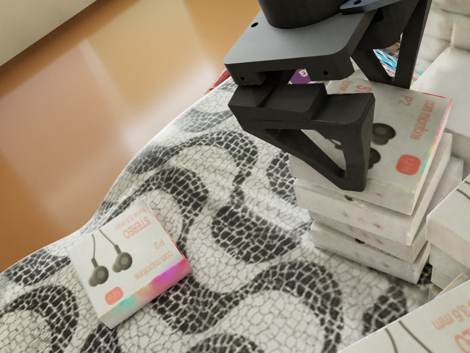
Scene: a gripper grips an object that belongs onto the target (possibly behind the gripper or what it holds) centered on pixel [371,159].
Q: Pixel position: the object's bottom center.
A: [369, 150]
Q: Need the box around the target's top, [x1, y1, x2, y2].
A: [292, 109, 452, 222]
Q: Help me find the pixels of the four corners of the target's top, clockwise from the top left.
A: [340, 109], [452, 133], [410, 222], [292, 184]
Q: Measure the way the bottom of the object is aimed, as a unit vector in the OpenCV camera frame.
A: [0.17, 0.60, 0.78]
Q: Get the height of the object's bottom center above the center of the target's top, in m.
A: 0.0091 m
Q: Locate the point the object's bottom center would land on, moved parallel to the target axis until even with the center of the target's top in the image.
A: [369, 159]
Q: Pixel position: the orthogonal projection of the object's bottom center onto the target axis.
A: [371, 149]
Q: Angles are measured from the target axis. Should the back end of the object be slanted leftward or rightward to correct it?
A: It should be slanted leftward.
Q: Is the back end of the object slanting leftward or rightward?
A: It slants rightward.
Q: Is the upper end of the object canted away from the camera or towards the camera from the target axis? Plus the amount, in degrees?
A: towards, 3 degrees
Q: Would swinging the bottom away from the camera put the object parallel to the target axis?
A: no
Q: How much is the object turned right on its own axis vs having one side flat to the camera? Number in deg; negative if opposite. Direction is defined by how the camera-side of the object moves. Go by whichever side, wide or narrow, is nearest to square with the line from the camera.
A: -16
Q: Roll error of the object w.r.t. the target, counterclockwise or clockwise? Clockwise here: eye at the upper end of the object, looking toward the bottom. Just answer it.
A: counterclockwise
